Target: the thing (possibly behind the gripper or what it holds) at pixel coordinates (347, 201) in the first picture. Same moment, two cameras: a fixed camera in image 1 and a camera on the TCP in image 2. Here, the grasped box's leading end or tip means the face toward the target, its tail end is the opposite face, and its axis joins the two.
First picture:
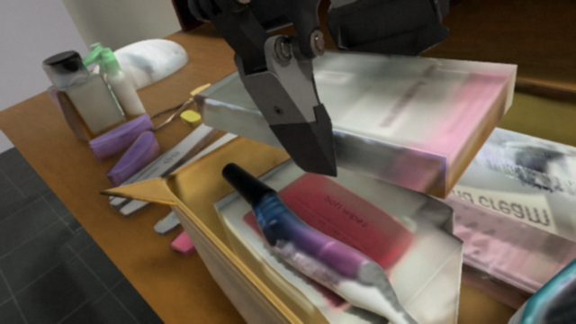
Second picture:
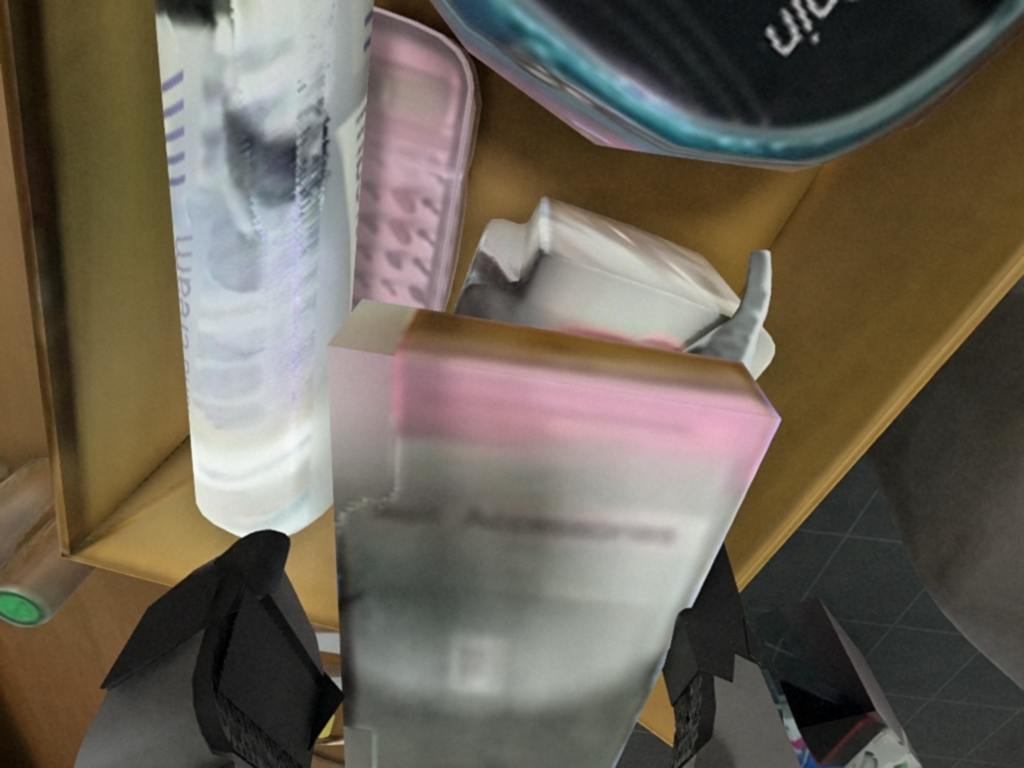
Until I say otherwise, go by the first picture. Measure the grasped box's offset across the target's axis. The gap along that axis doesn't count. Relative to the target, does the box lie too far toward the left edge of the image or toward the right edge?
It lies too far toward the right edge.

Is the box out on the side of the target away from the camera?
No

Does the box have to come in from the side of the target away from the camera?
No

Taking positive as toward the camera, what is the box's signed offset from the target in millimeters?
+2.6 mm

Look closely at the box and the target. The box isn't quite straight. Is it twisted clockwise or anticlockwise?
anticlockwise

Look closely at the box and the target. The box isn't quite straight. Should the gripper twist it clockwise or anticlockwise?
clockwise

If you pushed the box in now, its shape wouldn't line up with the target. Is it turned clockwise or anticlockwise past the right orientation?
It's turned anticlockwise past it.
